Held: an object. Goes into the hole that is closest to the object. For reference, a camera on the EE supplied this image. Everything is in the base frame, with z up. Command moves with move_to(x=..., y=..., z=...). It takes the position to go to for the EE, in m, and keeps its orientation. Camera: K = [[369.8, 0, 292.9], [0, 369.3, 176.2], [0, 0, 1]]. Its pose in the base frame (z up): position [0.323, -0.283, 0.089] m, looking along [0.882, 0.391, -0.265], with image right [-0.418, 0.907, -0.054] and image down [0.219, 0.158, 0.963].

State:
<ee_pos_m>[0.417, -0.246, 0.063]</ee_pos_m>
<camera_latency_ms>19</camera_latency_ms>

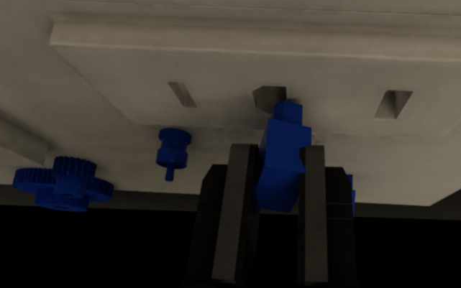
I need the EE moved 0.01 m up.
move_to(x=0.417, y=-0.246, z=0.073)

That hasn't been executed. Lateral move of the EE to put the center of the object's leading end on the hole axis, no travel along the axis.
move_to(x=0.417, y=-0.250, z=0.063)
